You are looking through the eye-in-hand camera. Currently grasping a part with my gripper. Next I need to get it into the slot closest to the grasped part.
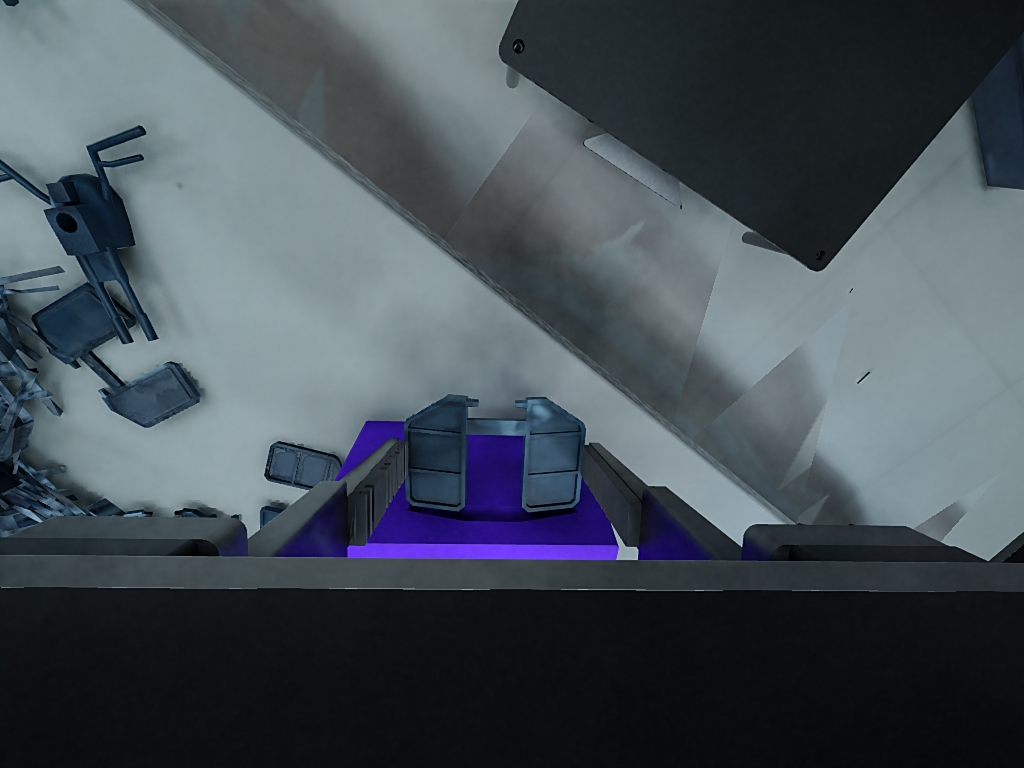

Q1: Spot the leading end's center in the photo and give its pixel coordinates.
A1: [493, 507]
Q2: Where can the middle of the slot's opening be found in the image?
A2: [493, 513]
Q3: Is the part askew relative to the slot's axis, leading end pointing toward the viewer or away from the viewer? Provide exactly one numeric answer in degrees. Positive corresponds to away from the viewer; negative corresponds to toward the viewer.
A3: -10
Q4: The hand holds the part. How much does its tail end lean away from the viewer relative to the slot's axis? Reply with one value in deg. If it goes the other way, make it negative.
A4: 10
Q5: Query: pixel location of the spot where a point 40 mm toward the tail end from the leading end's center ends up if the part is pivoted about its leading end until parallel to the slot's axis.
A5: [496, 414]
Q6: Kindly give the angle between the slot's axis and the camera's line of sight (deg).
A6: 47°
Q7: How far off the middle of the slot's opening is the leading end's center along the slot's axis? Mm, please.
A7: 5.3 mm
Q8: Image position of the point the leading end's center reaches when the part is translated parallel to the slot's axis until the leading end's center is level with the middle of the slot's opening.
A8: [492, 518]
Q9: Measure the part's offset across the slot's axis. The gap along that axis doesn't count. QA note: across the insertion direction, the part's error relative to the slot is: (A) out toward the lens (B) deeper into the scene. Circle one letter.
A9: A
